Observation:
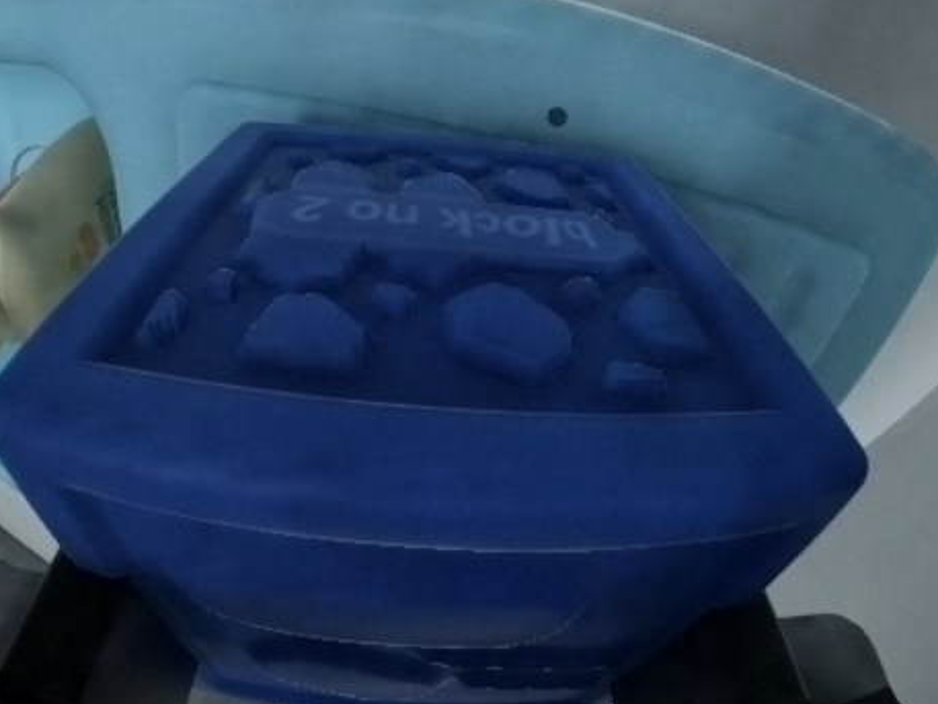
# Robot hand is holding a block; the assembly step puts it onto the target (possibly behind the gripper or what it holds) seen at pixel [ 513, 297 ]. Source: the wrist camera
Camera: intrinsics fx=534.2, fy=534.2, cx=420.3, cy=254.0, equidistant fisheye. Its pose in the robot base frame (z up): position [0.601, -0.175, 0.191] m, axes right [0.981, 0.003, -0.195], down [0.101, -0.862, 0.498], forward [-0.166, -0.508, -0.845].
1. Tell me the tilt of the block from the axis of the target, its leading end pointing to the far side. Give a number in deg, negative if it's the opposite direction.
2

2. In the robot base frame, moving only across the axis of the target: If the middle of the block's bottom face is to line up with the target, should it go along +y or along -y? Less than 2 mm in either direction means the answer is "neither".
-y

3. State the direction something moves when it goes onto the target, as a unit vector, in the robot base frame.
[0.00, 0.00, -1.00]

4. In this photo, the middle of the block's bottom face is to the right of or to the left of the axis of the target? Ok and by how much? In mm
13.7 mm left

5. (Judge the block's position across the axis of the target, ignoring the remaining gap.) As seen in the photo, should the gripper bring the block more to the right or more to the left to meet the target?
It should bring it more to the right.

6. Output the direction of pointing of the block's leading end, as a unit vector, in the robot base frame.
[-0.17, -0.02, -0.99]

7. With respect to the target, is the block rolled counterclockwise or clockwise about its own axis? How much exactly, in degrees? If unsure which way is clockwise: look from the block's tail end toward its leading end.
4° counterclockwise

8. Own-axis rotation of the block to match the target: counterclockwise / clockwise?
clockwise

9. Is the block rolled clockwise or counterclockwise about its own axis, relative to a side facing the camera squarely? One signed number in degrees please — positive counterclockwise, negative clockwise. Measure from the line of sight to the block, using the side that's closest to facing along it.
-4

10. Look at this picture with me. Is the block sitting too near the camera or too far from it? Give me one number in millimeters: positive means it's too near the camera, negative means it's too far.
+1.5 mm

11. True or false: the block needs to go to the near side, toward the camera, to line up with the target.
False

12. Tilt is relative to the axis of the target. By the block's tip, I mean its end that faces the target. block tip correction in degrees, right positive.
10

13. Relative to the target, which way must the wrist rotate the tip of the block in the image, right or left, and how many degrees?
Right, 10 degrees
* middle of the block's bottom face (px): [424, 302]
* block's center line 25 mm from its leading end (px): [419, 425]
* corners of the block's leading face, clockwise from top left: [240, 117], [638, 156], [554, 429], [265, 405]
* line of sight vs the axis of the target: 35°
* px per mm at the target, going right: 6.0
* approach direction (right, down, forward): [0.19, -0.50, 0.85]
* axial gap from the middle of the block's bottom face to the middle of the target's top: 8.3 mm
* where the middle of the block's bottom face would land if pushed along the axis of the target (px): [433, 273]
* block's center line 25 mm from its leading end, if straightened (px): [383, 424]
